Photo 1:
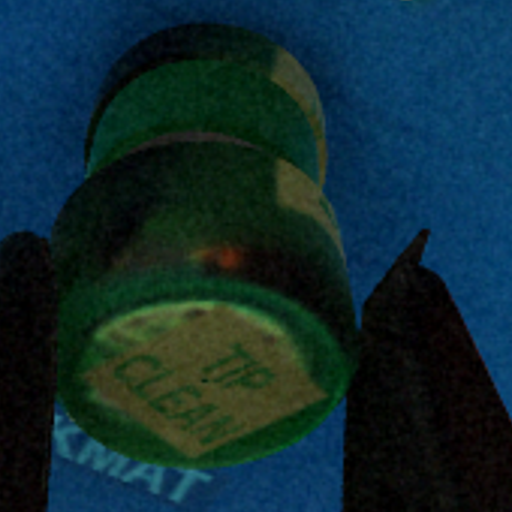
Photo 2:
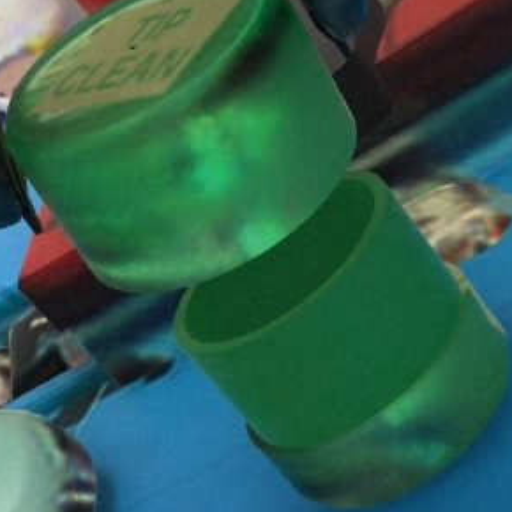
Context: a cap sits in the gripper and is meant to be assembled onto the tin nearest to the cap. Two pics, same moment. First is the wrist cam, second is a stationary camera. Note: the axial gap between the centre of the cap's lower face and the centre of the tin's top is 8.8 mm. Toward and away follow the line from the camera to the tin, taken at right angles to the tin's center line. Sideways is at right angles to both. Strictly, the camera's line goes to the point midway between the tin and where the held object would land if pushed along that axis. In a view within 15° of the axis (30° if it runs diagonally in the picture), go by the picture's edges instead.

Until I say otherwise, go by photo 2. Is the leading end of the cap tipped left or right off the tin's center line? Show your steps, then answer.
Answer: Leading end at (219, 188)
10 mm back along its center line: (169, 107)
If it were straight, that would be at (156, 110)
The difference has a component of 12.3 px right
At about 10.51 px/mm, that's 12.3 / 10.51 = 1.2 mm
Its rear end leans asin(1.2 / 10) = 7° that way, so its leading end points left
=> Left

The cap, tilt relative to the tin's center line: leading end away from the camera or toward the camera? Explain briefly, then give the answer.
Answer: If it were straight, the cap would be seen about 70° from end-on
It's seen about 62° from end-on
Its rear end leans 70 - 62 = 8° toward the camera, so its leading end points away from the camera
=> Away

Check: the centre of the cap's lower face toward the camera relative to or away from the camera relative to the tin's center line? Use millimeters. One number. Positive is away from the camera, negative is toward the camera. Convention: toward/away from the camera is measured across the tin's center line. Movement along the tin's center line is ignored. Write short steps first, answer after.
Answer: Photo 2: leading end at (219, 188), tin at (277, 258)
Photo 1: leading end at (195, 256), tin at (198, 226)
Let g be the gap along the axis, d the offset away from photo 2's camera, and s the offset to the right in photo 2
s ≈ -0.1 mm
In photo 2 it looks 9.0 mm out along the axis: 0.92 g + 0.39 d = 9.0
In photo 1 it looks 3.0 mm out along the axis: 0.54 g - 0.84 d - 0.01 s = 3.0
Solving: g = 8.9 mm, d = 2.1 mm
=> 2.1
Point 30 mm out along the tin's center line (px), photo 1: (181, 406)
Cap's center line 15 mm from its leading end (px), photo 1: (203, 364)
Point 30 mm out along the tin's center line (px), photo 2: (84, 21)
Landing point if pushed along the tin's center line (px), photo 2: (271, 252)
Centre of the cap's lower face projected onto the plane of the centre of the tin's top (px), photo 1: (199, 210)

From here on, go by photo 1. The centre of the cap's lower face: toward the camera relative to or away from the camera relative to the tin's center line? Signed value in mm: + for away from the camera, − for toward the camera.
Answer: -2.1

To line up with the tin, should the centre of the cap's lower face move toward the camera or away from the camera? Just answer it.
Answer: Away
